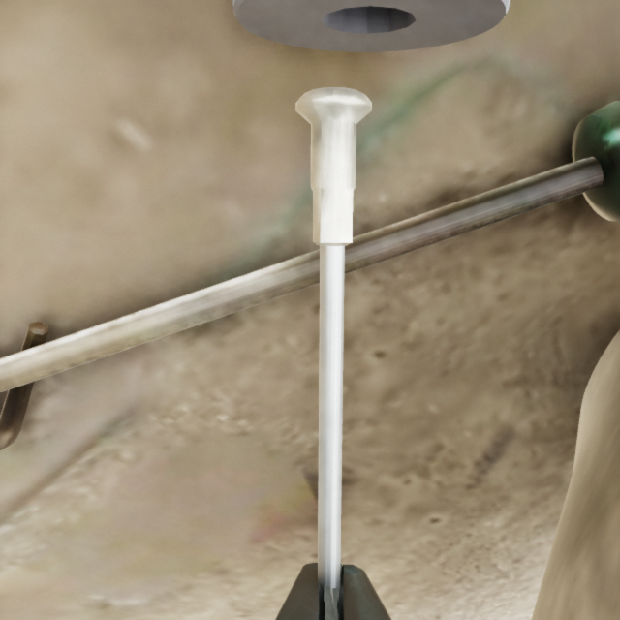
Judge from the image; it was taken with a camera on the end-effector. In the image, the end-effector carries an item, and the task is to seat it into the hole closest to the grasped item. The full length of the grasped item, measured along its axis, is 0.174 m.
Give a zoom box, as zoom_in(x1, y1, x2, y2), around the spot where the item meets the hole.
zoom_in(140, 0, 520, 380)
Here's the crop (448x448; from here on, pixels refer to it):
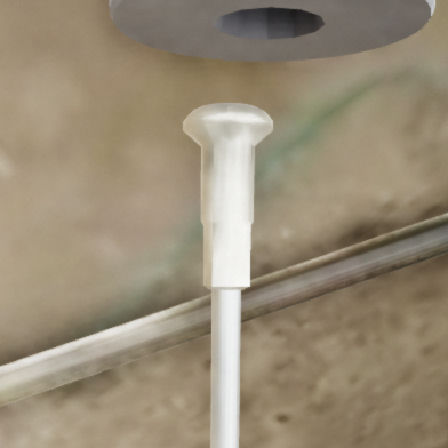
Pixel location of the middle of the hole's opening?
(268, 24)
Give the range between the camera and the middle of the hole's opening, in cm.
7.7 cm
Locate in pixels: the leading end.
(228, 106)
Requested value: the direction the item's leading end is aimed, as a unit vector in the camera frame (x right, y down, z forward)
[0.00, -0.99, -0.16]
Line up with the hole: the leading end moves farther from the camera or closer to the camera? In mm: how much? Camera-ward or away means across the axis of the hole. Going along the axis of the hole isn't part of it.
3 mm closer
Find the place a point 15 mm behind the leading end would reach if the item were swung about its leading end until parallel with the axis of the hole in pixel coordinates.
(225, 254)
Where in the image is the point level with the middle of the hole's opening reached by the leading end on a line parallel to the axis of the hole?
(229, 33)
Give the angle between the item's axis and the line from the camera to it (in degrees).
80
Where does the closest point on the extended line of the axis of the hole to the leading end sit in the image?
(266, 100)
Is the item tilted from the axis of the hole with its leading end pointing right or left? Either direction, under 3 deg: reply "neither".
neither
